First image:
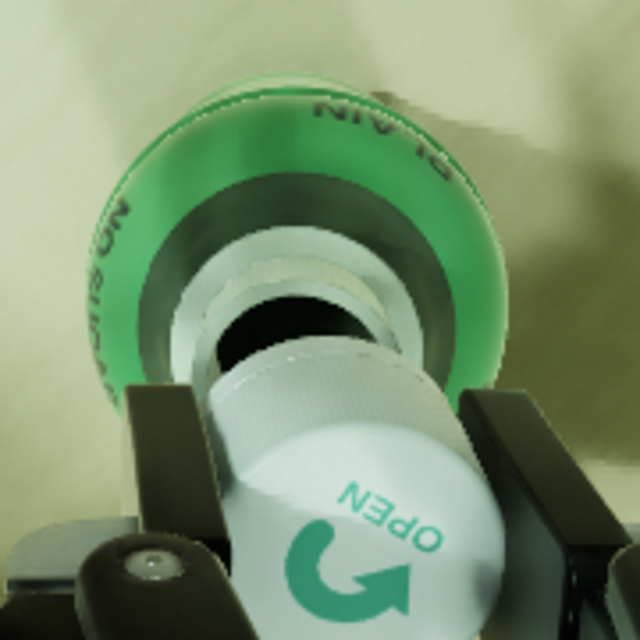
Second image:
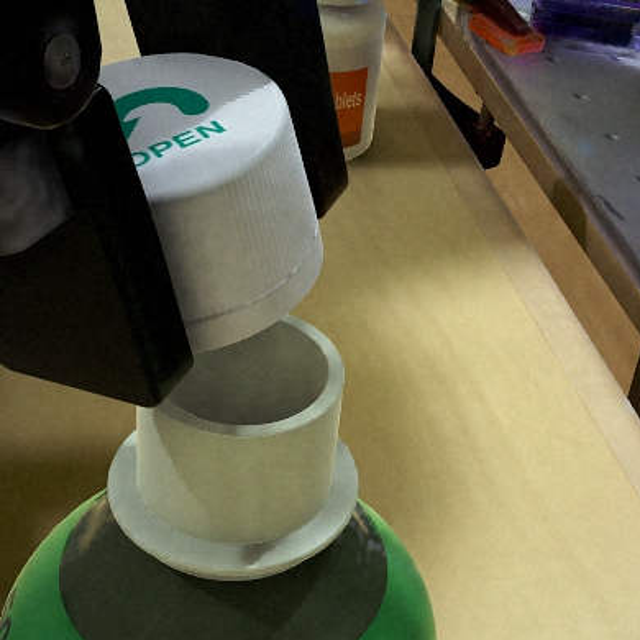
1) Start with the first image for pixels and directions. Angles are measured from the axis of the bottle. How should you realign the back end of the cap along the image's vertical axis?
Tilt it up
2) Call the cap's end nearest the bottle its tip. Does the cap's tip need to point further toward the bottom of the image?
Yes
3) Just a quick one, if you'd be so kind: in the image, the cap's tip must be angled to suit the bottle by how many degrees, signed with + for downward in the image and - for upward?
+11°
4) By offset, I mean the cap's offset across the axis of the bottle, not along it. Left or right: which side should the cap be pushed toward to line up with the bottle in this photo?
left
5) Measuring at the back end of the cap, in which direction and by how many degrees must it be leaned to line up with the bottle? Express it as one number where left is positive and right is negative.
+8°
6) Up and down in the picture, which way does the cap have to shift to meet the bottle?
Up
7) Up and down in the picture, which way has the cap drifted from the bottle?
Down
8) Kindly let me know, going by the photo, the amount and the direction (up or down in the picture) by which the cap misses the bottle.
Down, 5.9 mm
